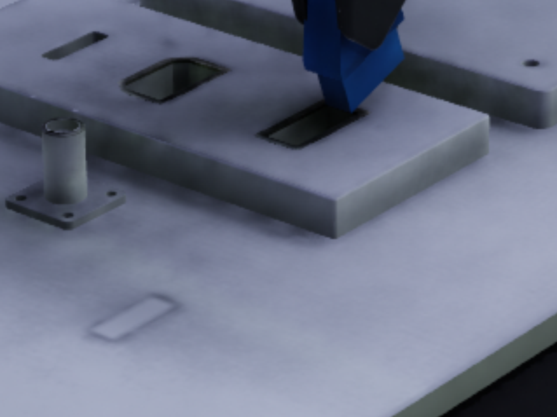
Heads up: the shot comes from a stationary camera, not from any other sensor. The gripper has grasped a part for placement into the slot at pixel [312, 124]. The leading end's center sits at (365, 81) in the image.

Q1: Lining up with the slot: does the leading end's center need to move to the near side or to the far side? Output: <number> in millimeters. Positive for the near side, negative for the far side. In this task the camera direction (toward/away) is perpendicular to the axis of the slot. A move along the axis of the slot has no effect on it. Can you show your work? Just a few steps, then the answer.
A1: Leading end at (365, 81), slot at (312, 124)
Gap along the axis ≈ 5.1 mm
Pushed straight in, it lands at (365, 104)
Its miss has a component of 19.4 px to the far side
Scale that way ≈ 2.06 px/mm
Offset = 19.4 / 2.06 = 9.4 mm
Final answer: 9.4

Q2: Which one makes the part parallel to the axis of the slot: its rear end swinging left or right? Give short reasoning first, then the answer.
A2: Leading end at (365, 81)
10 mm back along its center line: (354, 43)
If it were straight, that would be at (365, 35)
The difference has a component of 10.5 px left
At about 5.03 px/mm, that's 10.5 / 5.03 = 2.1 mm
Its rear end leans asin(2.1 / 10) = 12° that way, so its leading end points right
Final answer: right

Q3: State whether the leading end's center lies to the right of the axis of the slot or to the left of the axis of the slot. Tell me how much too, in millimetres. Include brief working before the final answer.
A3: Leading end at (365, 81), slot at (312, 124)
Gap along the axis ≈ 5.1 mm
Pushed straight in, it lands at (365, 104)
Its miss has a component of 53.3 px right
Scale that way ≈ 5.01 px/mm
Offset = 53.3 / 5.01 = 10.6 mm
Final answer: 10.6 mm right

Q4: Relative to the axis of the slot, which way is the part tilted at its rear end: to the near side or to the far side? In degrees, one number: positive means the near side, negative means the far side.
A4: 16
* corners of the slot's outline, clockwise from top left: (263, 135), (326, 102), (360, 113), (296, 146)
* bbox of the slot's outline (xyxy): [263, 102, 360, 146]
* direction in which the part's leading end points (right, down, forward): [0.24, 0.76, 0.60]
